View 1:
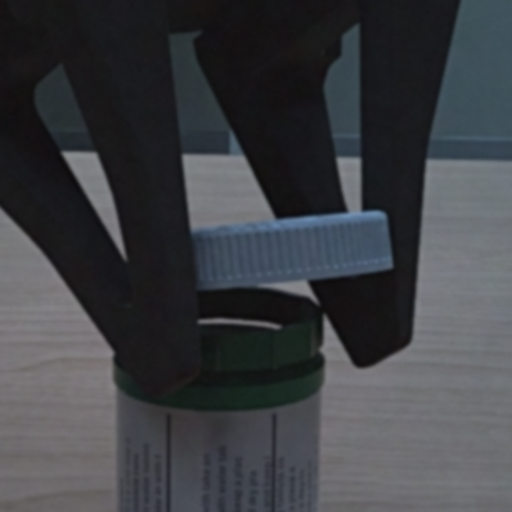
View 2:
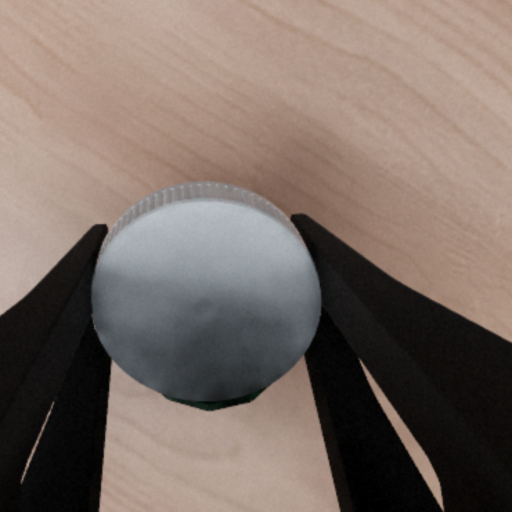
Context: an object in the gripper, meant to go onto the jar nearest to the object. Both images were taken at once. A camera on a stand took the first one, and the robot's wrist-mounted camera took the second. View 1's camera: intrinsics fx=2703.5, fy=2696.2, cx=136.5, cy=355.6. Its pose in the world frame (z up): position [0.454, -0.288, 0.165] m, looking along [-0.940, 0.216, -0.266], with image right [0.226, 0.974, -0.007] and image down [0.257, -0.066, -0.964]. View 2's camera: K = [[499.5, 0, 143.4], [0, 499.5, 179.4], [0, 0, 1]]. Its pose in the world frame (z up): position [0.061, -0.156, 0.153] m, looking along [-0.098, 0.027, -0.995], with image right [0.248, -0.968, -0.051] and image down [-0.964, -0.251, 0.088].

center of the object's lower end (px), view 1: (268, 279)
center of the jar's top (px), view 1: (219, 307)
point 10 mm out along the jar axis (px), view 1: (219, 250)
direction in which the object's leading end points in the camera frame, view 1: [0.10, 0.99, 0.06]
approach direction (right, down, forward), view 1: [0.01, 0.96, 0.27]
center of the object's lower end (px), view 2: (201, 282)
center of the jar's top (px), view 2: (209, 331)
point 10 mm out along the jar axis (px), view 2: (214, 351)
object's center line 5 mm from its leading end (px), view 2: (203, 296)
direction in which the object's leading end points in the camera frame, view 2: [0.06, -0.31, 0.95]
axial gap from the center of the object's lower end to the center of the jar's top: 7 mm
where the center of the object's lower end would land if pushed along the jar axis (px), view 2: (199, 272)
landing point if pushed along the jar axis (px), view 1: (268, 322)

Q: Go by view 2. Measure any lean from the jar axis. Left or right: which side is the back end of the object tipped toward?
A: Left

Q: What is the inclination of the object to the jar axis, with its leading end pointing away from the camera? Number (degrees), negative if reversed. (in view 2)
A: -13

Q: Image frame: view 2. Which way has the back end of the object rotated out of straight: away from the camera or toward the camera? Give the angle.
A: Away from the camera, 13°

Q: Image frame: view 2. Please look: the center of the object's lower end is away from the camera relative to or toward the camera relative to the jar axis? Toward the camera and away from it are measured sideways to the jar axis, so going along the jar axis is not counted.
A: toward

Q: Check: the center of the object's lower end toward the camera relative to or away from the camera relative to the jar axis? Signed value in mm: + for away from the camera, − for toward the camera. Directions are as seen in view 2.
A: -13
